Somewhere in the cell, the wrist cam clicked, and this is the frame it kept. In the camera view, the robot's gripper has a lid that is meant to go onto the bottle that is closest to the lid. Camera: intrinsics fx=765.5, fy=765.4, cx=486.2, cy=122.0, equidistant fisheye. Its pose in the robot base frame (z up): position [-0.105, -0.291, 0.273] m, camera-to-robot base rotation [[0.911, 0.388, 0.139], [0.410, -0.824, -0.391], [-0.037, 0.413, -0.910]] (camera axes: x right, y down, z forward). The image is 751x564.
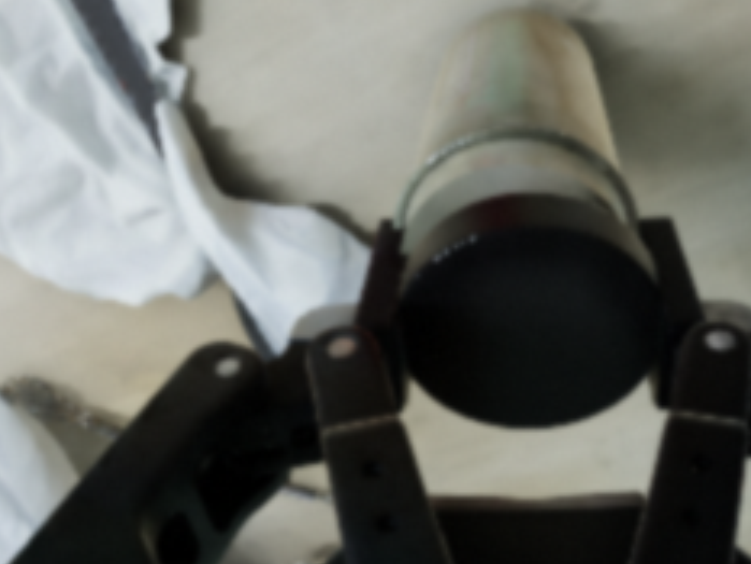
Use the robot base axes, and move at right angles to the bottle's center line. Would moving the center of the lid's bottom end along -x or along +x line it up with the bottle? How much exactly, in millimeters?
-x, 5 mm
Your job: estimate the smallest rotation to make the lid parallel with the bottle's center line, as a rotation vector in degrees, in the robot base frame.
[0, -1, 0]
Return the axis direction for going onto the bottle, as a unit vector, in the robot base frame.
[0.00, 0.00, -1.00]
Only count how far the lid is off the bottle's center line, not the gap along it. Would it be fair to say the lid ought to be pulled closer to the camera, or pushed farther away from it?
pulled
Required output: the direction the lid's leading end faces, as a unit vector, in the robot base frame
[-0.01, 0.00, -1.00]
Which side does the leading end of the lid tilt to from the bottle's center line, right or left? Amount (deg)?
left, 0.5°
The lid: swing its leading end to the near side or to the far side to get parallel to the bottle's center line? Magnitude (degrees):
far side, 0.4°
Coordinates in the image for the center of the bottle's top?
[515, 267]
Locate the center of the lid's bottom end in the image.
[529, 302]
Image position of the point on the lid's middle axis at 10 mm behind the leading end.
[530, 335]
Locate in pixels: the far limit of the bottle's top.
[516, 354]
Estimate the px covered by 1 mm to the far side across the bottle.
4.2
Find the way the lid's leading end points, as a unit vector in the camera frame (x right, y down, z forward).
[0.03, -0.42, 0.91]
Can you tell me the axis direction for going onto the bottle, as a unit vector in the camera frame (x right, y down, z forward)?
[0.04, -0.41, 0.91]
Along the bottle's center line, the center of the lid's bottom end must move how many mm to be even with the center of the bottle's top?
4 mm
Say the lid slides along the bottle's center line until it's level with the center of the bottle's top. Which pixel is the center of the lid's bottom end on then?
[529, 289]
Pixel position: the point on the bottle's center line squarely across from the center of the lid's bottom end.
[515, 279]
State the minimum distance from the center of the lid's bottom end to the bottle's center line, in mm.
6 mm
